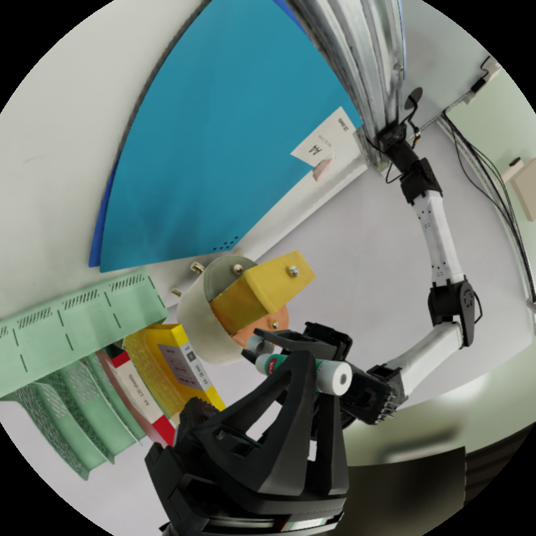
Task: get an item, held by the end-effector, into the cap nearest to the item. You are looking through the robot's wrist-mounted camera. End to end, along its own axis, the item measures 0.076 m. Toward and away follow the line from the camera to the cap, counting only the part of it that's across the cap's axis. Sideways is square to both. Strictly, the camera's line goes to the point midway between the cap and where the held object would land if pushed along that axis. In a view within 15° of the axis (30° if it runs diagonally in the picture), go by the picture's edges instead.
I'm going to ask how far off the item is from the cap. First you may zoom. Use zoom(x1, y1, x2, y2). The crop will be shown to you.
zoom(210, 310, 310, 410)
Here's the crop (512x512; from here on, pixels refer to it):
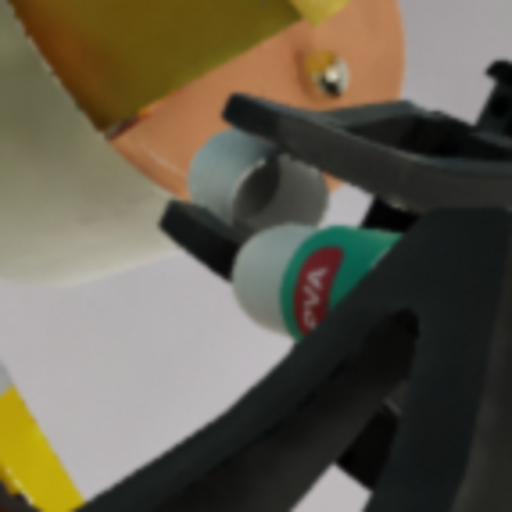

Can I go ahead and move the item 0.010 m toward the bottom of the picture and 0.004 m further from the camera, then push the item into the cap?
Not yet. That move goes the wrong way. Swing the item's rear end 14.8° toward the bottom of the picture, pivoting on its leading end. Move the item 0.010 m toward the top of the picture and 0.004 m further from the camera. Then push it straight in.
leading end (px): (272, 275)
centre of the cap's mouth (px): (279, 207)
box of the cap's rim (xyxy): [230, 159, 325, 254]
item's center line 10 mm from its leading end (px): (310, 284)
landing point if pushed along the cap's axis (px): (227, 237)
